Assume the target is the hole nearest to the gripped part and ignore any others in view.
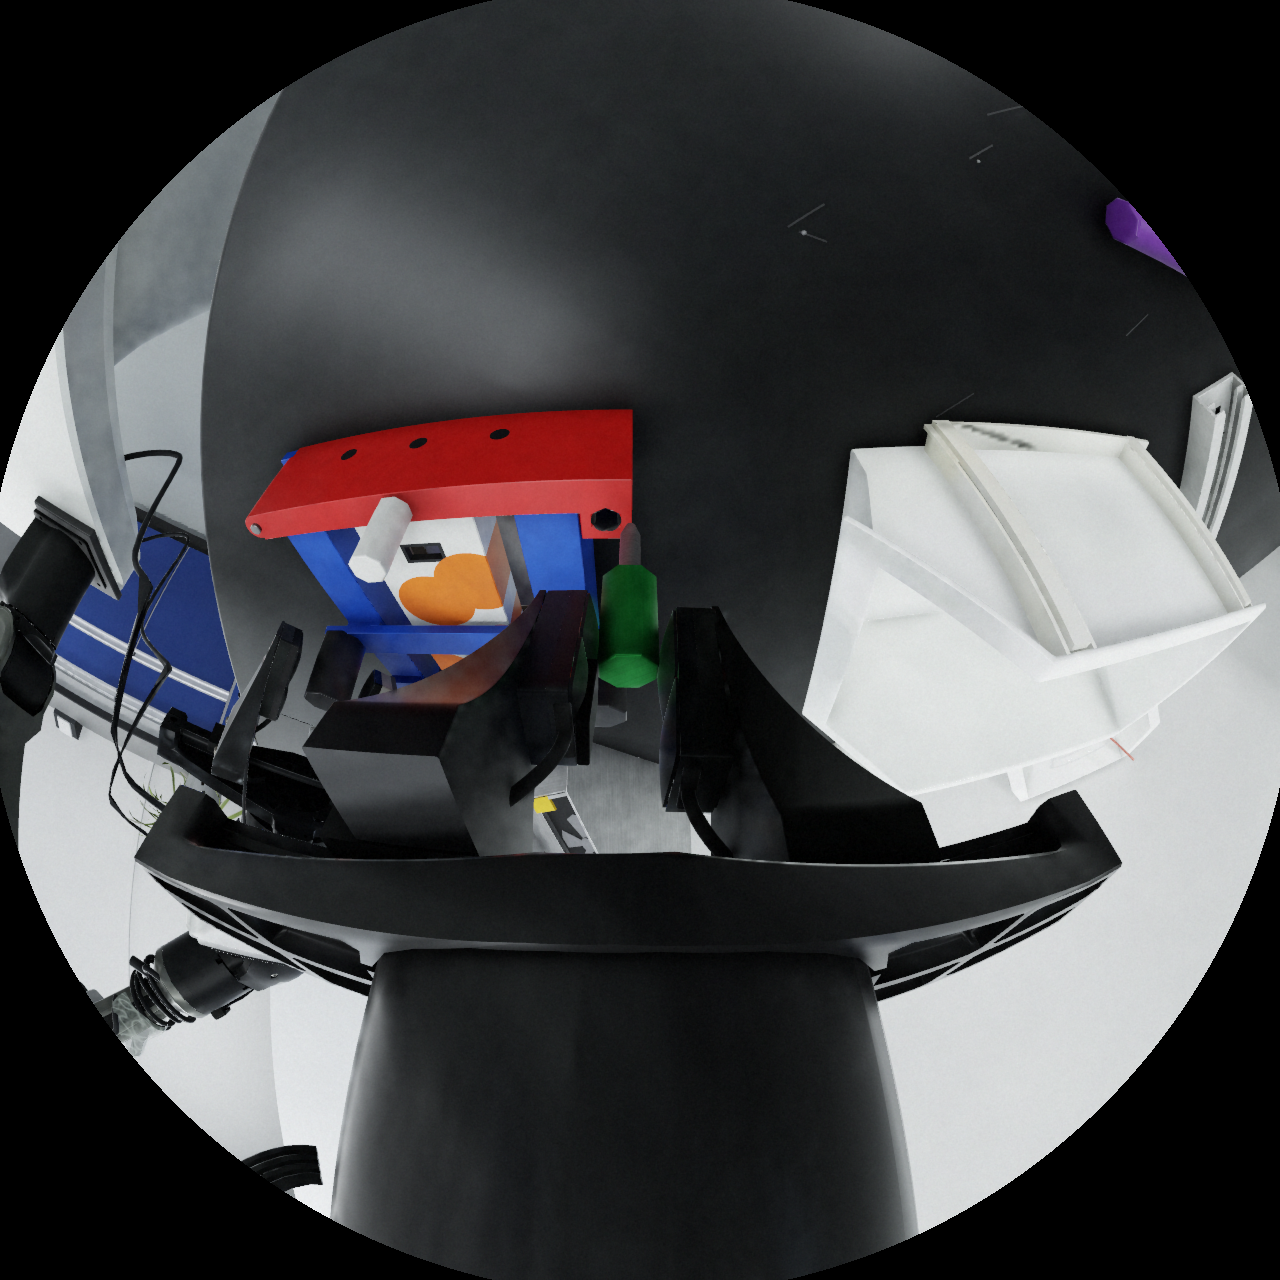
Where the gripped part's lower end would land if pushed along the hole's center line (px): [630, 520]

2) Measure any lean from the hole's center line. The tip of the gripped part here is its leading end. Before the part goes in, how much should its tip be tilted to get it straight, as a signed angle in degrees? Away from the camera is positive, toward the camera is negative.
-4.5°

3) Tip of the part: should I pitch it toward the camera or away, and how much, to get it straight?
Toward, 4.5°
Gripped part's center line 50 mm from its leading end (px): [628, 662]

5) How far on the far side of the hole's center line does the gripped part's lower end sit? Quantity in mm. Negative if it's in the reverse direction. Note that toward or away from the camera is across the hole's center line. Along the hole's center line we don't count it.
-0.6

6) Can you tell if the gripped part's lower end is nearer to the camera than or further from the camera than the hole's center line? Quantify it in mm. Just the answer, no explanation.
Nearer, 0.6 mm
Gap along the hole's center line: 2.6 mm
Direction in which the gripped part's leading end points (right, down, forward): [0.00, -0.80, 0.60]
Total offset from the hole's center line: 7.6 mm
